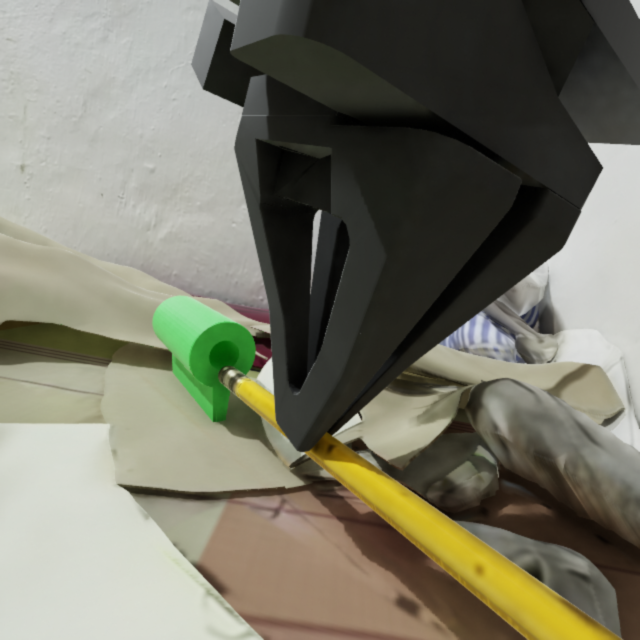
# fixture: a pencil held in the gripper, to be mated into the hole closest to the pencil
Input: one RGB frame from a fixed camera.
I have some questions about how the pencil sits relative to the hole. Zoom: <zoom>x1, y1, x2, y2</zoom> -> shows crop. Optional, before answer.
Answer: <zoom>170, 320, 280, 430</zoom>
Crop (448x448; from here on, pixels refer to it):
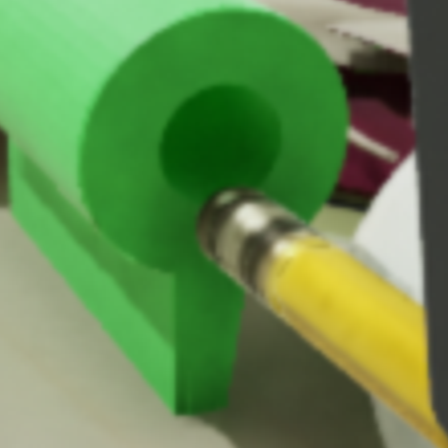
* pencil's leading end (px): (230, 220)
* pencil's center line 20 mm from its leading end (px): (319, 288)
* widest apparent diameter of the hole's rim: 131 px
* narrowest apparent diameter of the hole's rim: 112 px
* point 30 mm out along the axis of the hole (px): (356, 249)
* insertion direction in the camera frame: [-0.57, -0.21, 0.79]
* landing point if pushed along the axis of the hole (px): (220, 212)
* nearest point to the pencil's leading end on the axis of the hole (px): (232, 153)
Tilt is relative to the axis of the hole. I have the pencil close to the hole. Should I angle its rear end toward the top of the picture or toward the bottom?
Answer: Bottom
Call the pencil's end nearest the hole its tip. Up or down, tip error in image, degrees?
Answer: Down 2°
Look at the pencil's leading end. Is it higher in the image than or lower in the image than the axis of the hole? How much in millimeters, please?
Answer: 7.0 mm lower
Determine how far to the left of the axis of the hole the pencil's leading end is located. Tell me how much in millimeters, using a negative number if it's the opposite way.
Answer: 0.7
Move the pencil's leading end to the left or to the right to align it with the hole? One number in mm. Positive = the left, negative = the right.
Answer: -0.7
